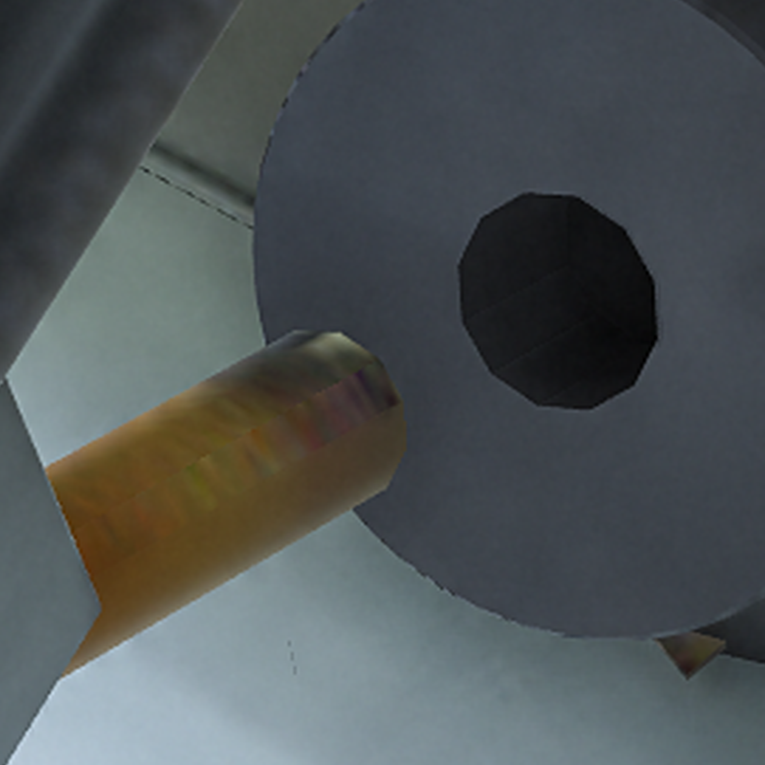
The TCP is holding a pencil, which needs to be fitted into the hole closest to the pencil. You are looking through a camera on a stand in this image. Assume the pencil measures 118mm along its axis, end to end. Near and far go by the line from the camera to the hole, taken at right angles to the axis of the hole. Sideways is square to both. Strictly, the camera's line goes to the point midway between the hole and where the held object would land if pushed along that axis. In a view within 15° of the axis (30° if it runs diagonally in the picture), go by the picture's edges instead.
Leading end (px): (331, 414)
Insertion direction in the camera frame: [0.42, -0.24, 0.87]
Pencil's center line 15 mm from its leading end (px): (219, 478)
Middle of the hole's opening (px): (556, 301)
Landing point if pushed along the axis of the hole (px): (582, 276)
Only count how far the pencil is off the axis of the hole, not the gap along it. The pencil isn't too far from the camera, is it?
No, it isn't.
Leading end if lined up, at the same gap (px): (304, 441)
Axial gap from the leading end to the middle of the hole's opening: 34 mm
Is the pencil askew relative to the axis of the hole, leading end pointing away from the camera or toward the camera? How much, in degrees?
Away, 5 deg
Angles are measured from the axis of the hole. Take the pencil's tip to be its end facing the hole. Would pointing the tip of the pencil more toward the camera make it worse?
No
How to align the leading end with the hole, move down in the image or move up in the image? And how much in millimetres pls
Down, 1 mm
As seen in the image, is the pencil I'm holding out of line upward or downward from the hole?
upward
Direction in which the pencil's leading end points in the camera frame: [0.35, -0.21, 0.91]
